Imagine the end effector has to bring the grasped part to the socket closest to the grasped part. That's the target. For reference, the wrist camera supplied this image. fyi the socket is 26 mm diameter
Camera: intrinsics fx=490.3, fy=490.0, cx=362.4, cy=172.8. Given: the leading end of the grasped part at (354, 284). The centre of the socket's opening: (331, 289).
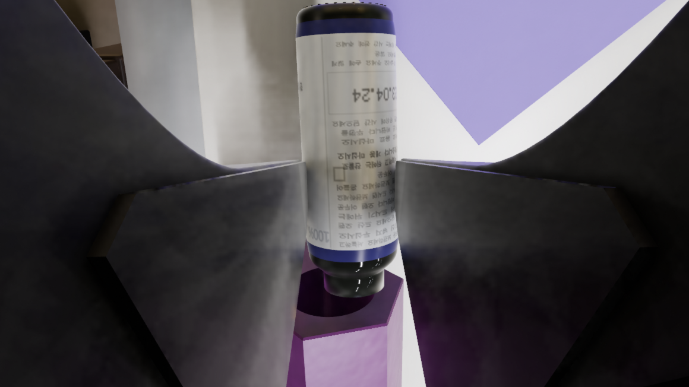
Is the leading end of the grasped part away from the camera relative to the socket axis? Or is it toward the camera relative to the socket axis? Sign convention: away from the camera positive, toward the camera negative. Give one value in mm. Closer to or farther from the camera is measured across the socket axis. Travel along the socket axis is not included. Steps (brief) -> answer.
Leading end at (354, 284), socket at (331, 289)
Gap along the axis ≈ 9.7 mm
Pushed straight in, it lands at (354, 314)
Its miss has a component of 26.2 px toward the camera
Scale that way ≈ 2.1 px/mm
Offset = 26.2 / 2.1 = 12.5 mm
Answer: -12.5
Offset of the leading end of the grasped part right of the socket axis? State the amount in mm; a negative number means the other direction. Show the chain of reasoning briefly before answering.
Leading end at (354, 284), socket at (331, 289)
Gap along the axis ≈ 9.7 mm
Pushed straight in, it lands at (354, 314)
Its miss has a component of 22.6 px right
Scale that way ≈ 3.51 px/mm
Offset = 22.6 / 3.51 = 6.4 mm
Answer: 6.4
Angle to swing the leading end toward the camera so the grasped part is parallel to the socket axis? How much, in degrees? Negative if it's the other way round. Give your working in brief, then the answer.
If it were straight, the grasped part would be seen about 56° from end-on
It's seen about 66° from end-on
Its tail end leans 66 - 56 = 10° away from the camera, so its leading end points toward the camera
Answer: -10
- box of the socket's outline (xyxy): [287, 266, 375, 317]
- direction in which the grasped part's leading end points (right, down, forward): [0.03, 0.98, 0.19]
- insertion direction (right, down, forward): [0.01, 0.94, 0.35]
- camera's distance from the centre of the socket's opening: 15.0 cm
